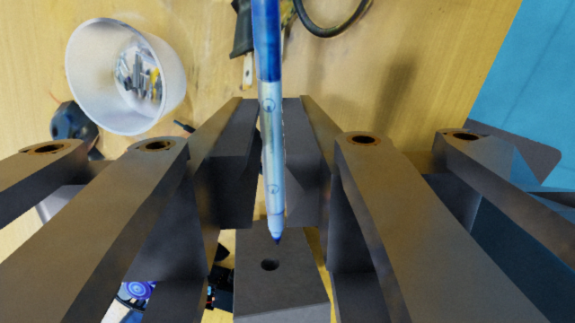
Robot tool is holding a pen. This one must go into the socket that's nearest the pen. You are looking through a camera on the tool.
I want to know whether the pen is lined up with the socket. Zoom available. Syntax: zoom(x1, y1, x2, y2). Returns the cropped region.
zoom(230, 160, 350, 280)
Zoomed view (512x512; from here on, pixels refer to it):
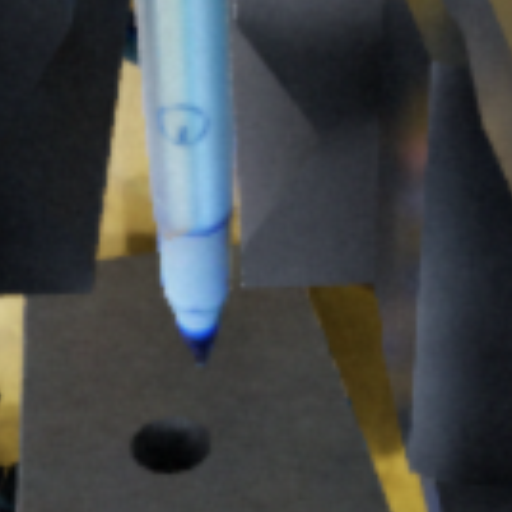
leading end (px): [201, 364]
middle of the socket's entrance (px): [171, 444]
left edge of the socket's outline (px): [130, 447]
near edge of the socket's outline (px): [172, 473]
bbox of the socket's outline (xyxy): [130, 417, 211, 473]
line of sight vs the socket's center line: 50°
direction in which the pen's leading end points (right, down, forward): [0.01, 0.84, 0.55]
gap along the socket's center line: 12.0 mm
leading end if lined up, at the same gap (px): [166, 371]
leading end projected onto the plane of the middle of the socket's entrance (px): [205, 437]
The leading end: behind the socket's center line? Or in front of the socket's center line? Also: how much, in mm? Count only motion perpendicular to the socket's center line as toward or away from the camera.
behind, 0.8 mm
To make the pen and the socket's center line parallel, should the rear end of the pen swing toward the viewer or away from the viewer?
away
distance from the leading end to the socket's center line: 4.8 mm
